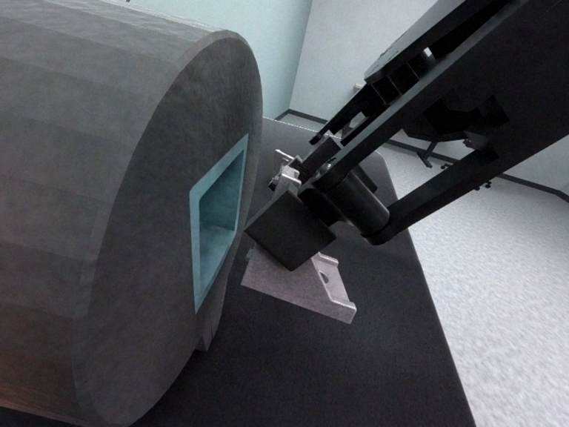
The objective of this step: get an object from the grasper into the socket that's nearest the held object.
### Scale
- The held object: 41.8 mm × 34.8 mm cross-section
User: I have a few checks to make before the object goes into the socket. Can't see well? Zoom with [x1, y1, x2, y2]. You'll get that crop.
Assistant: [160, 100, 420, 360]
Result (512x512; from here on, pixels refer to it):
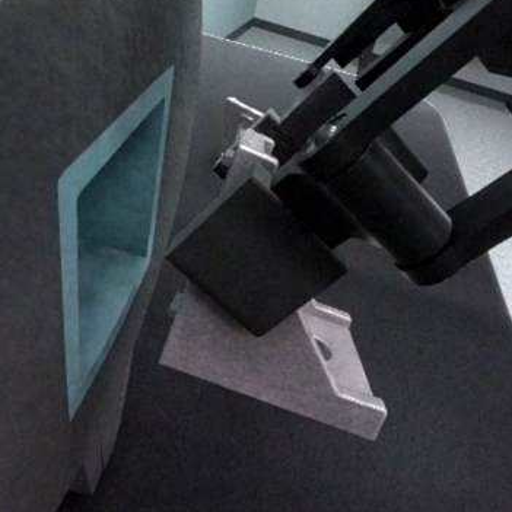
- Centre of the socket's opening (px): [123, 241]
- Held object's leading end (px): [196, 233]
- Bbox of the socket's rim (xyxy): [76, 94, 165, 396]
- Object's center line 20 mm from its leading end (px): [292, 268]
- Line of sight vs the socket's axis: 76°
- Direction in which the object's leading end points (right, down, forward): [-0.94, -0.35, -0.05]
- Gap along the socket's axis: 12 mm
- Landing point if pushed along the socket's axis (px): [138, 217]
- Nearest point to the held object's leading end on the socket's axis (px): [186, 257]

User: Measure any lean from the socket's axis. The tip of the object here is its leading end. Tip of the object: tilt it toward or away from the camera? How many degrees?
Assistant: Away, 3°

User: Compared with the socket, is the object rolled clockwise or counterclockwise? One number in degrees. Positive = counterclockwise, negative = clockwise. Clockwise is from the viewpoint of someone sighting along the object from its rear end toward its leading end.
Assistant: -20

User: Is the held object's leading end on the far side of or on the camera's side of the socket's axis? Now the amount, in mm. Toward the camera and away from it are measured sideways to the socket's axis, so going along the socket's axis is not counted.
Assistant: 6 mm to the far side

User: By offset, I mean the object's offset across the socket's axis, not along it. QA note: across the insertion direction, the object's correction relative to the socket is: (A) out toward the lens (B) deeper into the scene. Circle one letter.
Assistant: A

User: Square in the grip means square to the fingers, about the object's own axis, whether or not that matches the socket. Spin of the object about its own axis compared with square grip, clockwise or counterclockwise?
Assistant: Clockwise

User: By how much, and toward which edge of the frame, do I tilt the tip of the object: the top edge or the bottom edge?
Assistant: 5° toward the bottom edge

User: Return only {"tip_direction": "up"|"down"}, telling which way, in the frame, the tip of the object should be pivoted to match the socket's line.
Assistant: {"tip_direction": "down"}

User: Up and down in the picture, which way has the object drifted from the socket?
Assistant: Up

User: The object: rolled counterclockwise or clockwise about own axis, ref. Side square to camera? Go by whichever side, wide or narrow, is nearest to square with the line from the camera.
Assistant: Counterclockwise
